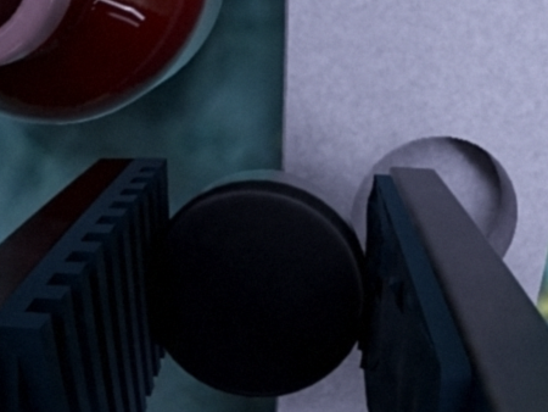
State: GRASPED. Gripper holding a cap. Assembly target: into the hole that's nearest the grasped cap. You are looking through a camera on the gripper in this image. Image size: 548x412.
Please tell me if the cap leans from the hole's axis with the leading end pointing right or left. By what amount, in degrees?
left, 3 degrees
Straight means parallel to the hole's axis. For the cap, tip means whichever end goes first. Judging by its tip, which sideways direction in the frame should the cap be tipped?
Right
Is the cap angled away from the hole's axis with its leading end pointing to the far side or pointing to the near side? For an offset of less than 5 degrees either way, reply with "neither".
far side
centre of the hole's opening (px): (436, 221)
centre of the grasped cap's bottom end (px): (263, 268)
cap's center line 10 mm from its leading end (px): (258, 287)
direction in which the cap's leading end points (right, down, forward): [0.05, -0.23, 0.97]
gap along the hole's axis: 13.7 mm
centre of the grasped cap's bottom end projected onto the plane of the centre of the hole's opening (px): (267, 229)
